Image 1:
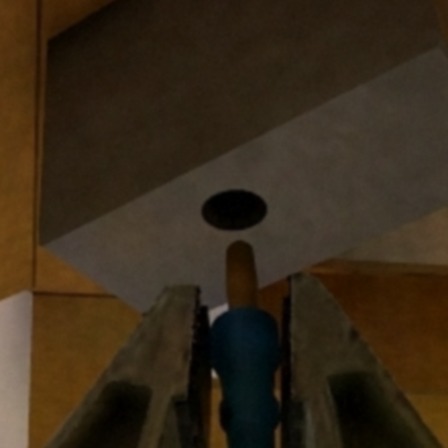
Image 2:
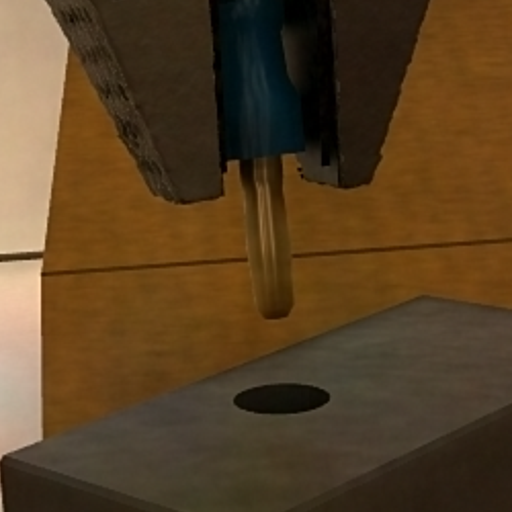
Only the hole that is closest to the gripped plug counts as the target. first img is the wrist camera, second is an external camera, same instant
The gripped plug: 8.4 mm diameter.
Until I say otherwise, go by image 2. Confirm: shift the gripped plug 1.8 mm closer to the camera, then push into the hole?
Not yet. Swing the gripped plug's back end 3 degrees right and 10 degrees closer to the camera, pivoting on its leading end. Then make that move, and slide it straight in.

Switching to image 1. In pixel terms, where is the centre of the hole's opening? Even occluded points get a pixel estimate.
(234, 210)

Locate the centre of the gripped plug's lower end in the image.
(239, 245)

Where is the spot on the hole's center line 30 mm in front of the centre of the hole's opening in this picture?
(247, 404)

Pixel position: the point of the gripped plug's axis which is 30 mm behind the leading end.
(250, 426)

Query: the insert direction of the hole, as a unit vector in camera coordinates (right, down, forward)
[-0.08, -0.83, 0.55]

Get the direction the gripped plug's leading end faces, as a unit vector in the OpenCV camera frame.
[-0.08, -0.72, 0.69]

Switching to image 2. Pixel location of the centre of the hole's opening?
(281, 398)

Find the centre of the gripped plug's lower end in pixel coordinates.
(276, 319)

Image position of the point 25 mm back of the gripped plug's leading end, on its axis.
(249, 49)

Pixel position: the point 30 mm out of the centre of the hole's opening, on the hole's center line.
(267, 77)

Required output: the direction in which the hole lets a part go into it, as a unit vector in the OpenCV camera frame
[0.09, 0.95, 0.29]

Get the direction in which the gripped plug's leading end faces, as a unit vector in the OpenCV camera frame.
[0.12, 0.99, 0.12]

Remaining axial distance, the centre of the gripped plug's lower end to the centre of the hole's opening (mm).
7.2 mm

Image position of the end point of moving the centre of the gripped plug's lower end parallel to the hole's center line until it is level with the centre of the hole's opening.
(279, 392)

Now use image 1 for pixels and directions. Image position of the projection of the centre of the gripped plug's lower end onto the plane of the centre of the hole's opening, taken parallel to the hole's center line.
(236, 202)

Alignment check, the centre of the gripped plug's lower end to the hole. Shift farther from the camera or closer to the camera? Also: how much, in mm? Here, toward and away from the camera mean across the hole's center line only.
farther, 1.8 mm
